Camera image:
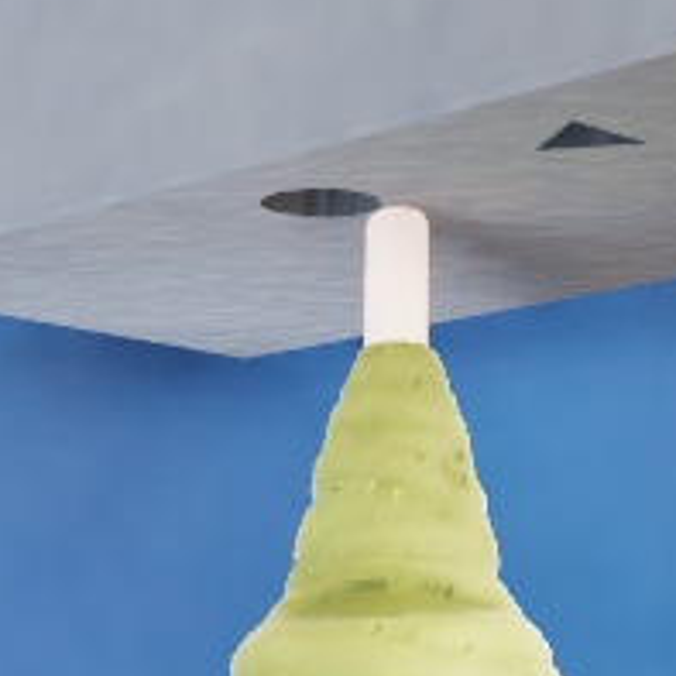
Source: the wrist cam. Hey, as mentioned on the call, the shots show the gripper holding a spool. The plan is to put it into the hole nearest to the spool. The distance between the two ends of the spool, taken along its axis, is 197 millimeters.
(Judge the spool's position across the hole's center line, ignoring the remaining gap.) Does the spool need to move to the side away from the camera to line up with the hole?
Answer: No
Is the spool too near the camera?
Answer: No
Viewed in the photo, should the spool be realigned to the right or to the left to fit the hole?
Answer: Left
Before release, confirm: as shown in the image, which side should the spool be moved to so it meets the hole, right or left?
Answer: Left
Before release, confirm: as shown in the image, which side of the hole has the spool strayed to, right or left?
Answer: Right
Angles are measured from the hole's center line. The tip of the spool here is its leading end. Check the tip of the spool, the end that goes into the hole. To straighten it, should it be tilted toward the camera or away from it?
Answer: Toward the camera
